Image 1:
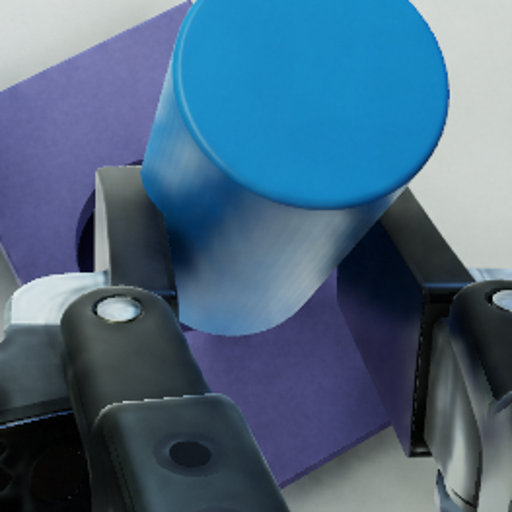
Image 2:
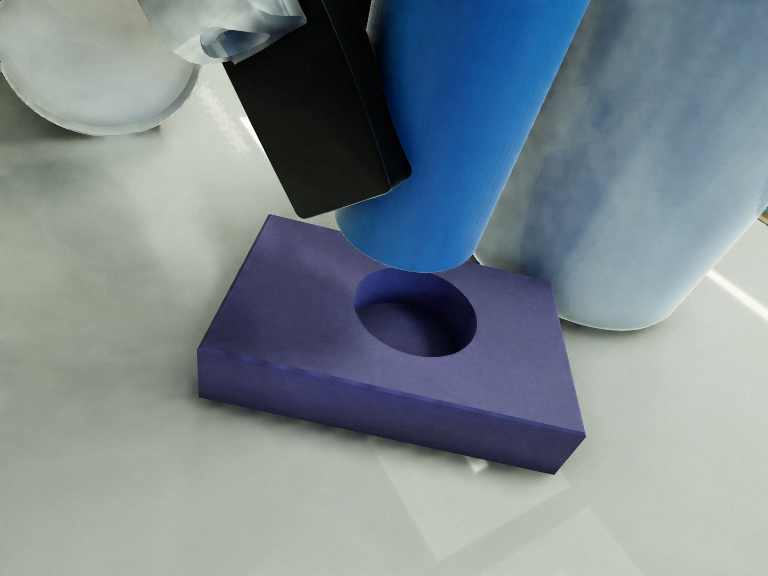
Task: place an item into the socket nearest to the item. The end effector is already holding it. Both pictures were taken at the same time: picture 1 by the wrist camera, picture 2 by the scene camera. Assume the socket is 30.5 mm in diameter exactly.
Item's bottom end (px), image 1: (225, 237)
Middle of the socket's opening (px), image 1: (165, 242)
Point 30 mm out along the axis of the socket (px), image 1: (174, 193)
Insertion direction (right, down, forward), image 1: [0.00, 0.39, 0.92]
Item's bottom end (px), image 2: (406, 222)
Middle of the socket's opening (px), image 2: (416, 308)
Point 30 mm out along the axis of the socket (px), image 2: (453, 202)
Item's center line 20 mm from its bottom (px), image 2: (434, 133)
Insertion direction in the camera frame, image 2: [-0.21, 0.74, 0.64]
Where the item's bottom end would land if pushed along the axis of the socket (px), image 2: (380, 312)
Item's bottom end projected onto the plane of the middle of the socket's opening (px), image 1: (211, 274)

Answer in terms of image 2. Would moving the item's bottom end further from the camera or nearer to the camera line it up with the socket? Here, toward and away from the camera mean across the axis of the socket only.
Further

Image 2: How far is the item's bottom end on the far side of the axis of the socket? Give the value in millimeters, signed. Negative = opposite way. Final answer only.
-5

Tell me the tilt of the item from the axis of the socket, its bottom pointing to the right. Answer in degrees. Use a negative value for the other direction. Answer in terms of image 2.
-1

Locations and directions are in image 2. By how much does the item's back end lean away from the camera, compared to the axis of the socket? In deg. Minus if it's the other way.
-4

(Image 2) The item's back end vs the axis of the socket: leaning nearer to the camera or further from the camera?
Nearer
